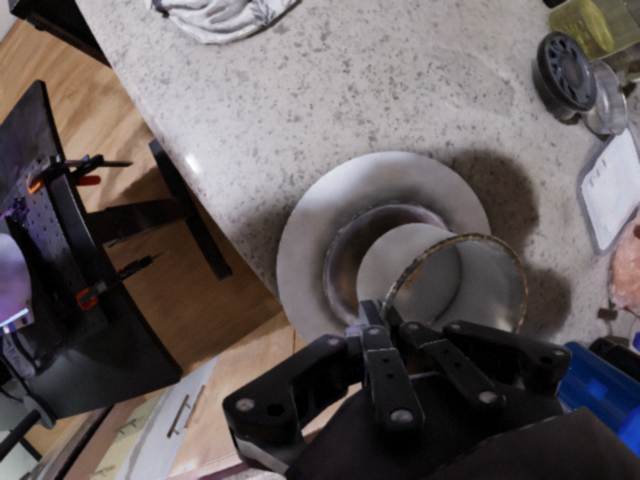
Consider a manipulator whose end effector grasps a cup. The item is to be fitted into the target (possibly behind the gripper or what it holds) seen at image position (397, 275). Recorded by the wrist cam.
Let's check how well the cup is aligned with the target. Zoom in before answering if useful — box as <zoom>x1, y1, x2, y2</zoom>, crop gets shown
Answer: <zoom>210, 170, 440, 400</zoom>
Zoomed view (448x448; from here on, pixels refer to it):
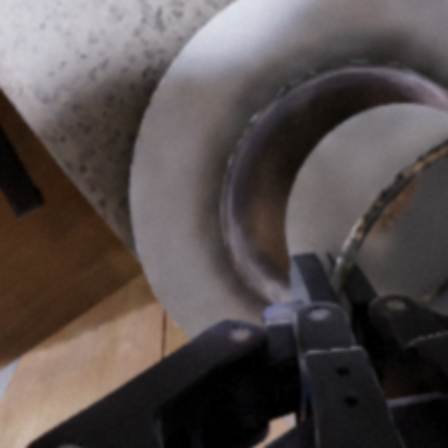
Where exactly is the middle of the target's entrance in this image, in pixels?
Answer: (364, 205)
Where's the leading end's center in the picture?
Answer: (393, 215)
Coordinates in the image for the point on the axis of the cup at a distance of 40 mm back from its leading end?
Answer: (435, 250)
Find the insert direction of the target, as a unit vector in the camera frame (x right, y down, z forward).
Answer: [-0.06, -0.18, 0.98]
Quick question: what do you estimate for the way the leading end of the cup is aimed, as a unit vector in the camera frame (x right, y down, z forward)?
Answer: [-0.07, -0.18, 0.98]
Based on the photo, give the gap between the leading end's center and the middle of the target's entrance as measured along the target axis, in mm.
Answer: 32.0 mm
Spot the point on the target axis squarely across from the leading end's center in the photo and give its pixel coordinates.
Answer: (388, 228)
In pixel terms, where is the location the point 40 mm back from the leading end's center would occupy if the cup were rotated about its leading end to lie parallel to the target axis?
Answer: (434, 250)
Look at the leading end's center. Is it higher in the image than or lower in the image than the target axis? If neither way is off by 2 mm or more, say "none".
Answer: Higher
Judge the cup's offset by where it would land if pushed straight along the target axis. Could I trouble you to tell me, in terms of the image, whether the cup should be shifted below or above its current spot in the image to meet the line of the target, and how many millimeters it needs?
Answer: Below, 5.6 mm
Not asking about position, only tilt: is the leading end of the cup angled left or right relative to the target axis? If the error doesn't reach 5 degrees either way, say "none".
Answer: none
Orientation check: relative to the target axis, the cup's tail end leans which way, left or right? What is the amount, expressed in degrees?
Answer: Right, 1 degree
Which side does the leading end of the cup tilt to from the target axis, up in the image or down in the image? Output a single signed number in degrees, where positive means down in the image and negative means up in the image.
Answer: 0
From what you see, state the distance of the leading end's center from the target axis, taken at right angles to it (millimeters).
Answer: 5.9 mm
